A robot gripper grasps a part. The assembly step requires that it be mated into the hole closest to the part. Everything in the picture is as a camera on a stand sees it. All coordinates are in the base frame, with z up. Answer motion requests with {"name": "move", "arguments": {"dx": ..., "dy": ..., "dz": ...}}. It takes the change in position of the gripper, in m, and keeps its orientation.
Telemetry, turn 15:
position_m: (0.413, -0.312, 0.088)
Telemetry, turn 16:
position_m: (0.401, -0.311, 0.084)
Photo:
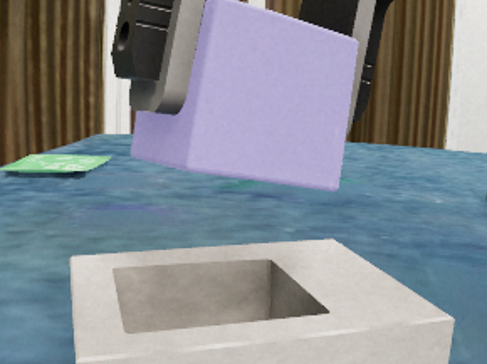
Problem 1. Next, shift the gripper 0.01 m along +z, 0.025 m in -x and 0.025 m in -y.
{"name": "move", "arguments": {"dx": -0.025, "dy": -0.025, "dz": 0.010}}
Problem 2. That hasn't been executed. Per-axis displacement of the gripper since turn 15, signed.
(-0.012, 0.001, -0.004)
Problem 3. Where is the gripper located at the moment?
(0.401, -0.311, 0.084)
